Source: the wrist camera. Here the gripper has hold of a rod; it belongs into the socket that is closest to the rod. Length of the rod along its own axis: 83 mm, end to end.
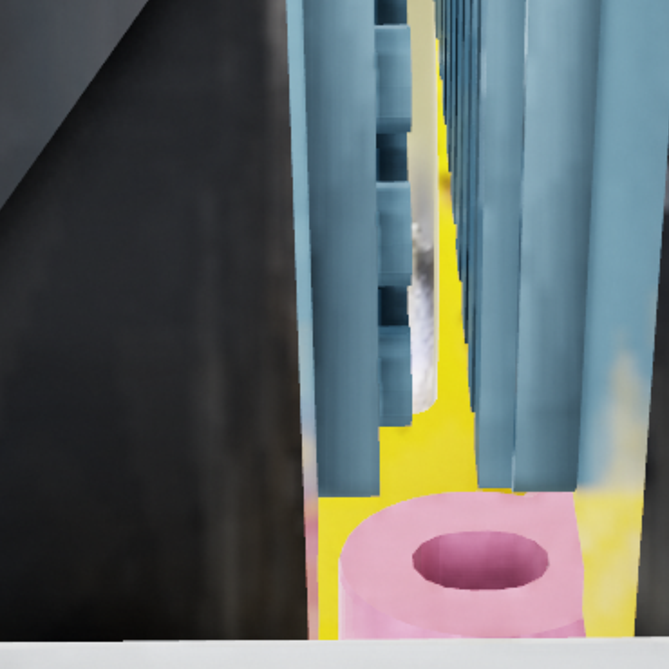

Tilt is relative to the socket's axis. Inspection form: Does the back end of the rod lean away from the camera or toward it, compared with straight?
The back end leans 7° toward the camera.
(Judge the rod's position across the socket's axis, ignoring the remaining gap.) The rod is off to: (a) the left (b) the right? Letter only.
a
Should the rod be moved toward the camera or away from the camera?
away from the camera
